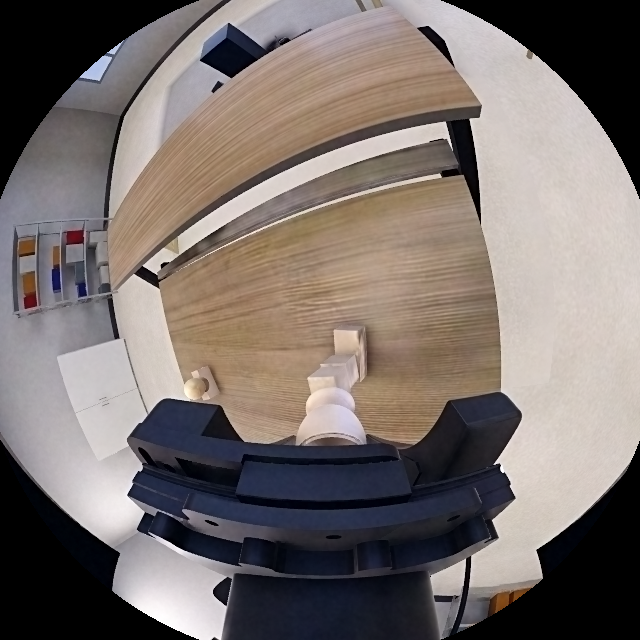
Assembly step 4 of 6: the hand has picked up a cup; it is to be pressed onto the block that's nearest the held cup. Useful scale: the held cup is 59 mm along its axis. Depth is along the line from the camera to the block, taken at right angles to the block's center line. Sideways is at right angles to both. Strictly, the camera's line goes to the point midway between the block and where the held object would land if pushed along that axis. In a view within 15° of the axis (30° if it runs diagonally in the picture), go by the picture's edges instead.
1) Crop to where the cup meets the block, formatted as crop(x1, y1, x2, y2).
crop(240, 340, 390, 490)
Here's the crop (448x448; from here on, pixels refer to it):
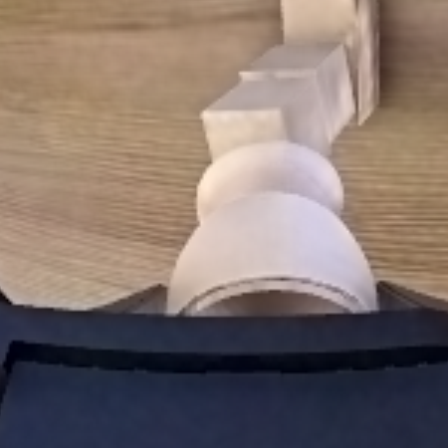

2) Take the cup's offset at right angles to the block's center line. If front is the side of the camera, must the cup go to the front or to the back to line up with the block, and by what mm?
To the back, 10 mm.

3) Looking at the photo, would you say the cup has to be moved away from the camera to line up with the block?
Yes
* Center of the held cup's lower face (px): [269, 200]
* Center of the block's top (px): [248, 154]
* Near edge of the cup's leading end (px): [311, 148]
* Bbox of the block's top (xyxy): [197, 110, 299, 196]
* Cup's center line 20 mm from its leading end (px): [270, 245]
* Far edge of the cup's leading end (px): [231, 246]
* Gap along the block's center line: 21 mm
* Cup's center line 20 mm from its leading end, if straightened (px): [237, 237]
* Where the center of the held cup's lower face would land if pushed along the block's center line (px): [298, 166]
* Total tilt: 26°
